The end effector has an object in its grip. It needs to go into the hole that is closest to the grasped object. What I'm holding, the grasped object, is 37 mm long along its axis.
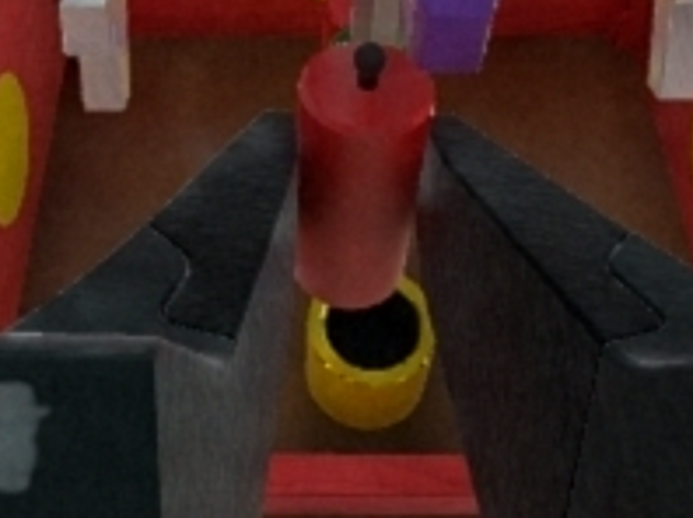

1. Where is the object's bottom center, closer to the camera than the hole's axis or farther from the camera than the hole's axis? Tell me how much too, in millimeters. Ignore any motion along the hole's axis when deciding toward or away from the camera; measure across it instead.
Closer, 8.0 mm
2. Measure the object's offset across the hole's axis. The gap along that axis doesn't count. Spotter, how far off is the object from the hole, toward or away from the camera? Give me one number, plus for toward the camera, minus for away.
+8.0 mm
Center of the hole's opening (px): (371, 323)
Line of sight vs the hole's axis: 26 deg
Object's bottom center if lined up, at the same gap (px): (387, 212)
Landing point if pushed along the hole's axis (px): (338, 368)
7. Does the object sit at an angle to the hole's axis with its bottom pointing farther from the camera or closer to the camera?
Closer
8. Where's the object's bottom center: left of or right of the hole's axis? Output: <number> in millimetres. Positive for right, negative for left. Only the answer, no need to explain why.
-4.3
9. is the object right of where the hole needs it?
no
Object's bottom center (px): (347, 263)
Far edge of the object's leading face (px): (352, 218)
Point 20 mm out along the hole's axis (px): (380, 259)
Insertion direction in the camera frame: [0.01, 0.63, 0.77]
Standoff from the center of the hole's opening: 32.3 mm
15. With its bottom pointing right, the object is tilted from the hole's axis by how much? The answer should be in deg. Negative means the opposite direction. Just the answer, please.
-1
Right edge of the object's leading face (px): (403, 270)
